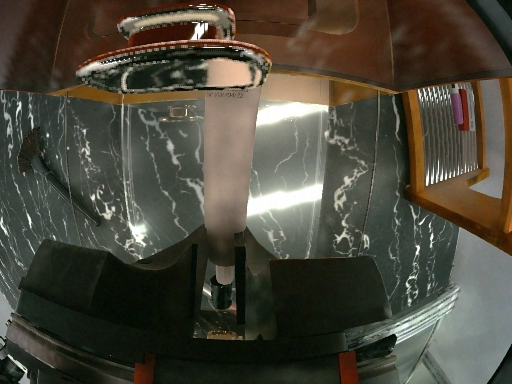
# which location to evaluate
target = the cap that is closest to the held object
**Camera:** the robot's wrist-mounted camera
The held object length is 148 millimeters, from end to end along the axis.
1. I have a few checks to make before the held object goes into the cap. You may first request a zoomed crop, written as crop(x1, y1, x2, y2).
crop(190, 220, 290, 320)
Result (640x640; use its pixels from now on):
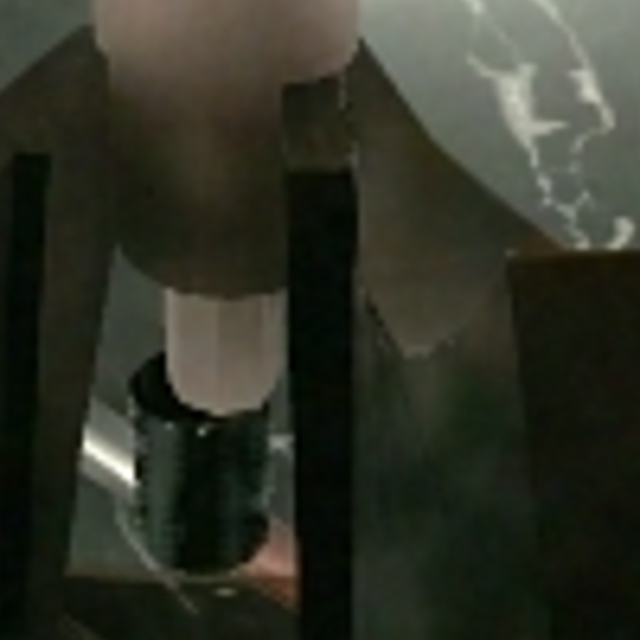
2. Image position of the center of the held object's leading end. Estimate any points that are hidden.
(223, 375)
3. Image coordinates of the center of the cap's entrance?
(201, 384)
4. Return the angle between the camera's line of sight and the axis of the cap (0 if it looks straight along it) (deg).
54°
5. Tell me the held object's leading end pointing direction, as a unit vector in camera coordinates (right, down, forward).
[-0.08, 0.91, 0.40]
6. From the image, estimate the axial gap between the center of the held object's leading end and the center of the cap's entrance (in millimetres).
3.7 mm
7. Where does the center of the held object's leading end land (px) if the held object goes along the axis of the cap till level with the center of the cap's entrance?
(223, 400)
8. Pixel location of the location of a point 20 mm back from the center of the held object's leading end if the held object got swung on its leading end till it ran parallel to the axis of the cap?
(223, 231)
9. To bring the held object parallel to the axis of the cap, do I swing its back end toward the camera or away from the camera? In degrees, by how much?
Away, 10°
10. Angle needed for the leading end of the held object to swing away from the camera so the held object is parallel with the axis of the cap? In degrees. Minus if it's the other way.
-10
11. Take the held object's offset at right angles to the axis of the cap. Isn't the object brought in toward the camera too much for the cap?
Yes
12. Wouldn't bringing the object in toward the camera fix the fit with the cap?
No
